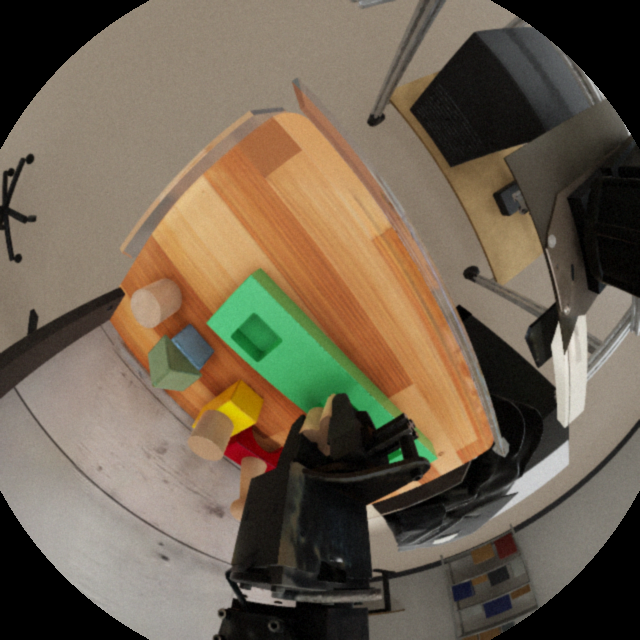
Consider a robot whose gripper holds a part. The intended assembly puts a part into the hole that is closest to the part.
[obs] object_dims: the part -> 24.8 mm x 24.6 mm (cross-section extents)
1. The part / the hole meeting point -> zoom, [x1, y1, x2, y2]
[250, 330, 390, 470]
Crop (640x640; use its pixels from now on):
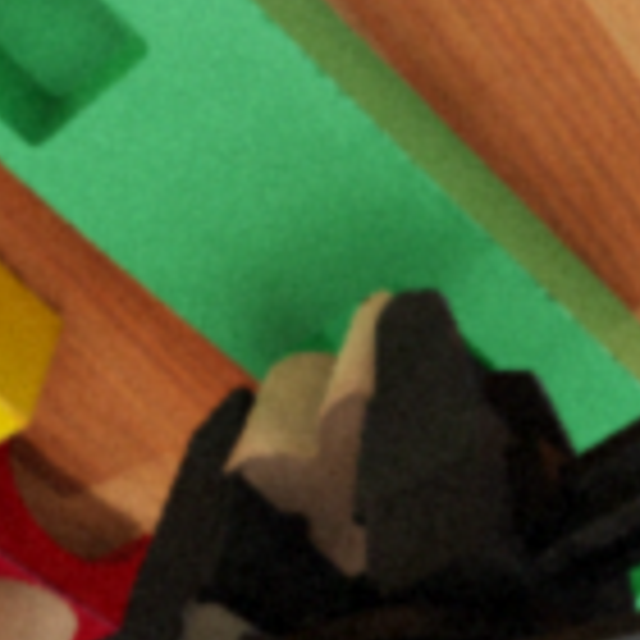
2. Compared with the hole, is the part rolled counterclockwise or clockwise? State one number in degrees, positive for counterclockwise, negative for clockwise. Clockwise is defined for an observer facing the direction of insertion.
2
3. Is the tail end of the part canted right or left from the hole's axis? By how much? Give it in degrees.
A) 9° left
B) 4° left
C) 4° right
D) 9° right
A
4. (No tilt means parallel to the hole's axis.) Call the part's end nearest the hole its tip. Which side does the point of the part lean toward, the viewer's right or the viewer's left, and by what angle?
The viewer's right, 9°
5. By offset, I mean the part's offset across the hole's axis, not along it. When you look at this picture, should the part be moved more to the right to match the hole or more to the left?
right
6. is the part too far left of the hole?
yes
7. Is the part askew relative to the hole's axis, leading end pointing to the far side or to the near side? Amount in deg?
far side, 10°
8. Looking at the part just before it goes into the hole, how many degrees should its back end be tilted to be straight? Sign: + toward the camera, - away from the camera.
-10°
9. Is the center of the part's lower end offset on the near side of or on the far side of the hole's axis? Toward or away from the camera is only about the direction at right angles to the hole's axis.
near side
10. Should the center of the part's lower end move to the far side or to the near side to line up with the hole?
far side
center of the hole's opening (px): [388, 364]
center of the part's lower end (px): [379, 387]
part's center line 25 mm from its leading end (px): [349, 493]
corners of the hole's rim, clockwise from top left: [274, 357], [398, 277], [501, 368], [379, 441]
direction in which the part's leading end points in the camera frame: [0.19, -0.21, 0.96]
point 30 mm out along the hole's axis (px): [391, 503]
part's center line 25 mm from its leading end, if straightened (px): [380, 518]
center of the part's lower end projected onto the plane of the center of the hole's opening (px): [378, 310]
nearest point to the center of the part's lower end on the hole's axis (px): [390, 441]
